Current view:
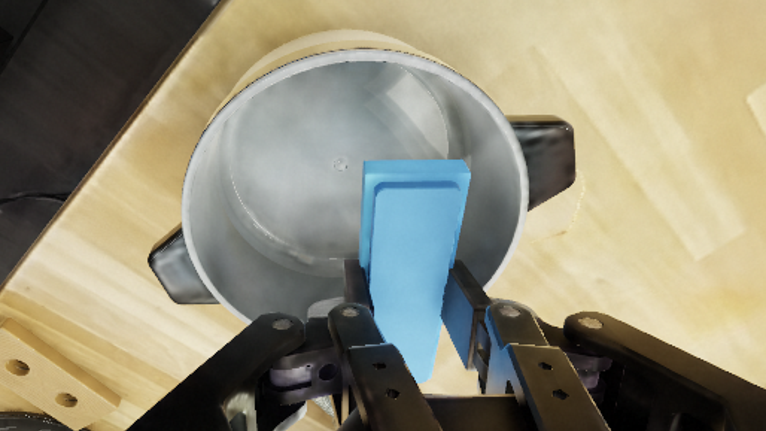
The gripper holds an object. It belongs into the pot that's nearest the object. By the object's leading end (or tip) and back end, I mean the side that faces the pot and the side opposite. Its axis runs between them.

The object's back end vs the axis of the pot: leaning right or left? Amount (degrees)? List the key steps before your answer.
Leading end at (399, 276)
10 mm back along its center line: (403, 294)
If it were straight, that would be at (405, 293)
The difference has a component of 1.8 px left
At about 2.85 px/mm, that's 1.8 / 2.85 = 0.6 mm
Its back end leans asin(0.6 / 10) = 3° that way, so its leading end points right
Final answer: Left, 3 deg
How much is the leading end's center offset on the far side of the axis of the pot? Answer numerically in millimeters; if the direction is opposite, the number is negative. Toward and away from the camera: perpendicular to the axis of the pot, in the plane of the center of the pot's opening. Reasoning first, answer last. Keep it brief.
Leading end at (399, 276), pot at (354, 230)
Gap along the axis ≈ 4.9 mm
Pushed straight in, it lands at (397, 268)
Its miss has a component of 46.9 px away from the camera
Scale that way ≈ 2.18 px/mm
Offset = 46.9 / 2.18 = 21.5 mm
Final answer: 21.5
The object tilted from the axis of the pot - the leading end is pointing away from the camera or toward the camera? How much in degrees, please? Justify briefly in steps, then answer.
If it were straight, the object would be seen about 40° from end-on
It's seen about 41° from end-on
Its back end leans 41 - 40 = 1° away from the camera, so its leading end points toward the camera
Final answer: Toward, 1 deg
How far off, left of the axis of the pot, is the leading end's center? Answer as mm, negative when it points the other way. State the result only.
-11.6
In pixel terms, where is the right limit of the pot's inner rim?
(521, 186)
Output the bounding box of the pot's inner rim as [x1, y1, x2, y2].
[189, 62, 520, 346]
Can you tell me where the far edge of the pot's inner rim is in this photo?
(387, 342)
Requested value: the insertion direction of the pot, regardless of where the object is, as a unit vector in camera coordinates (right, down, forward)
[-0.03, -0.53, 0.85]
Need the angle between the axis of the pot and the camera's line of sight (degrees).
33 deg
